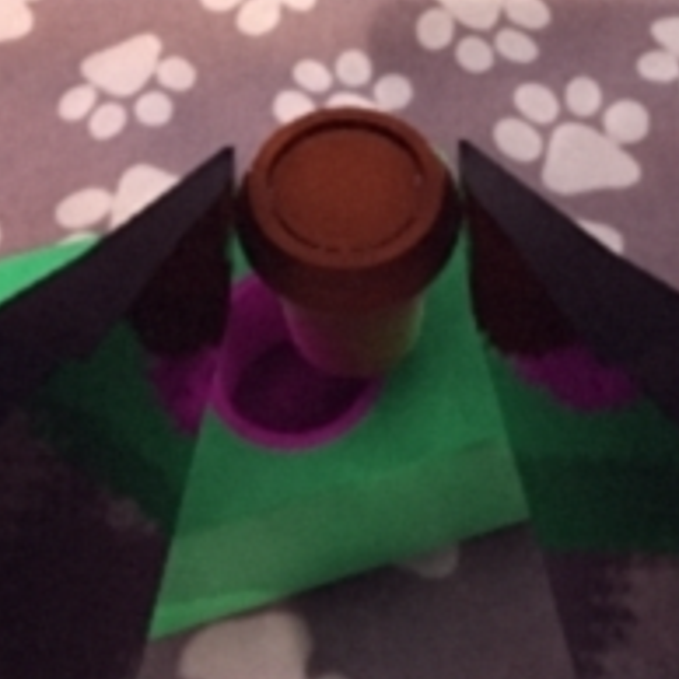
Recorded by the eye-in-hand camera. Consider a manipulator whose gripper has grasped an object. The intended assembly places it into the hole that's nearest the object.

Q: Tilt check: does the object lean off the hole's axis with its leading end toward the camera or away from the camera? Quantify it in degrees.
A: 1° toward
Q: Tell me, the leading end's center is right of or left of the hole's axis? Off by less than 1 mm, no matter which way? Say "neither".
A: Right
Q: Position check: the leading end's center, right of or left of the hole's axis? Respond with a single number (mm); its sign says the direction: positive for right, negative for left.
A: 9.8
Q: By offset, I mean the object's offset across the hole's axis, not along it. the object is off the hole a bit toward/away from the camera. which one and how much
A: away, 1.9 mm
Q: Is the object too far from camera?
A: Yes
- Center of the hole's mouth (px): x=293, y=347
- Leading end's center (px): x=354, y=317
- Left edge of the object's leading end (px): x=289, y=327
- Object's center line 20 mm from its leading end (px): x=349, y=236
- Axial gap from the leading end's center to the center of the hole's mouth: 2.1 mm
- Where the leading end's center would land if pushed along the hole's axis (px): x=355, y=325
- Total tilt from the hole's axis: 2°
